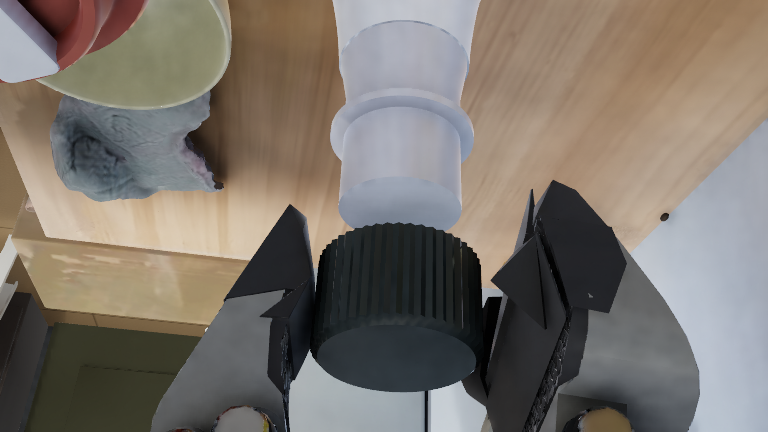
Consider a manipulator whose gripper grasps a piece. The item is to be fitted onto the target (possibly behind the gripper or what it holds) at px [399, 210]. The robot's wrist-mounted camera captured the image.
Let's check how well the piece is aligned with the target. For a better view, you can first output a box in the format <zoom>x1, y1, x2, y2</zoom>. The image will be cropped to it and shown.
<zoom>230, 60, 570, 400</zoom>
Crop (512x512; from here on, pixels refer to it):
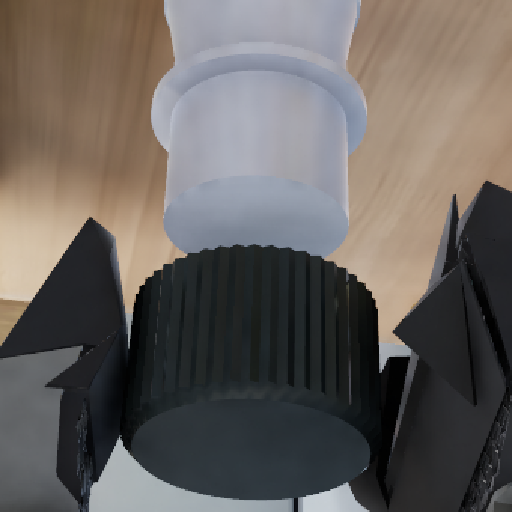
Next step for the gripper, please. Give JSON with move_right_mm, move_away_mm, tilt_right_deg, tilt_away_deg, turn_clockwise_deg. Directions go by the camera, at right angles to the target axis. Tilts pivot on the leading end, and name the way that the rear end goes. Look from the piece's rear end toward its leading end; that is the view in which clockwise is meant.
{"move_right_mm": -0.3, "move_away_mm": 5.1, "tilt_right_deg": 0, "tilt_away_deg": 4, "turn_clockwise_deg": 0}
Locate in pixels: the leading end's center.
[255, 313]
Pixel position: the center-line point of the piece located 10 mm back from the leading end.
[252, 382]
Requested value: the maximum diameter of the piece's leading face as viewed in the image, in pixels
244
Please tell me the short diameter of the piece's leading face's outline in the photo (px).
128
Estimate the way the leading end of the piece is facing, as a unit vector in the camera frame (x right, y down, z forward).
[0.04, -0.81, 0.58]
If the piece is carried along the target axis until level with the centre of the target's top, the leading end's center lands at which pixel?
[258, 207]
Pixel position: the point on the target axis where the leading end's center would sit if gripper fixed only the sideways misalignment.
[252, 331]
